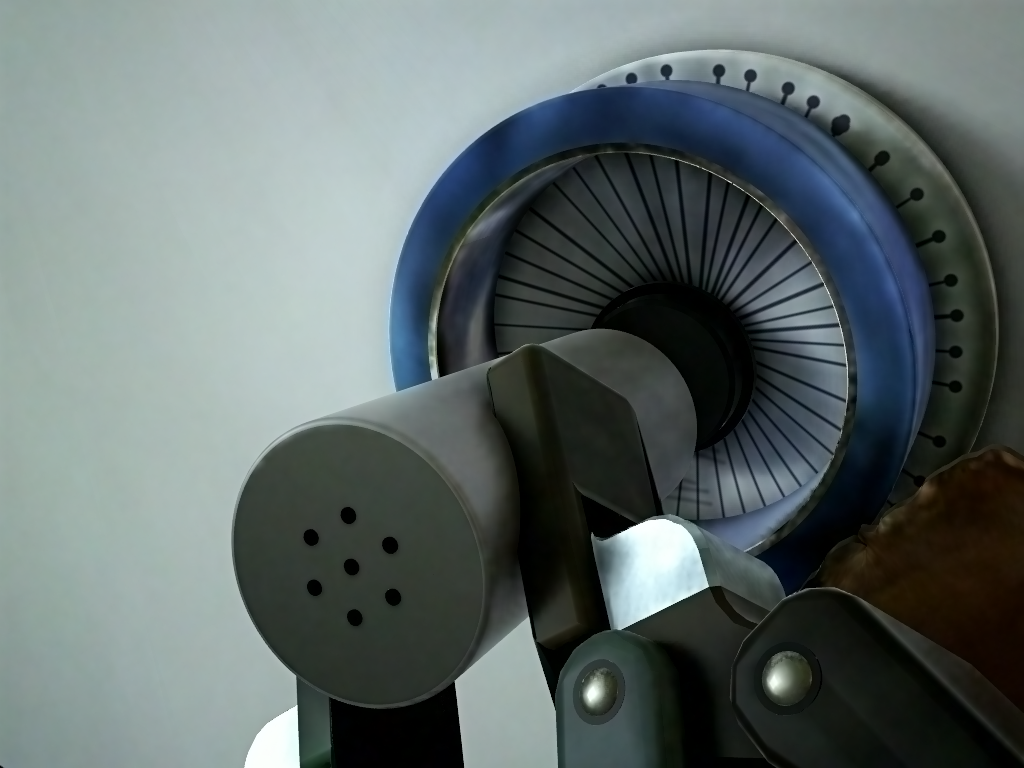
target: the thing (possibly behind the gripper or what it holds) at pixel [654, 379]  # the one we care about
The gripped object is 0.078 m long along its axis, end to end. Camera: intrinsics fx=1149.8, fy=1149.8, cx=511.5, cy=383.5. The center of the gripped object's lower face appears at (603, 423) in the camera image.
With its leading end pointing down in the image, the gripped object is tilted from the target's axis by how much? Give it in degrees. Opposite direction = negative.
7

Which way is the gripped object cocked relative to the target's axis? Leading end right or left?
left

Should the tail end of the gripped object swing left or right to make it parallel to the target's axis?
left
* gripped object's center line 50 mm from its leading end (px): (471, 499)
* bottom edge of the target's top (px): (651, 455)
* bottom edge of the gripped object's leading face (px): (597, 514)
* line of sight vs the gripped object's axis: 23°
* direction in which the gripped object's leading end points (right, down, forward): [0.41, -0.16, 0.90]
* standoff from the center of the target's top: 25 mm
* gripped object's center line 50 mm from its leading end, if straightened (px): (459, 541)
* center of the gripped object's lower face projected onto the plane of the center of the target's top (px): (654, 381)
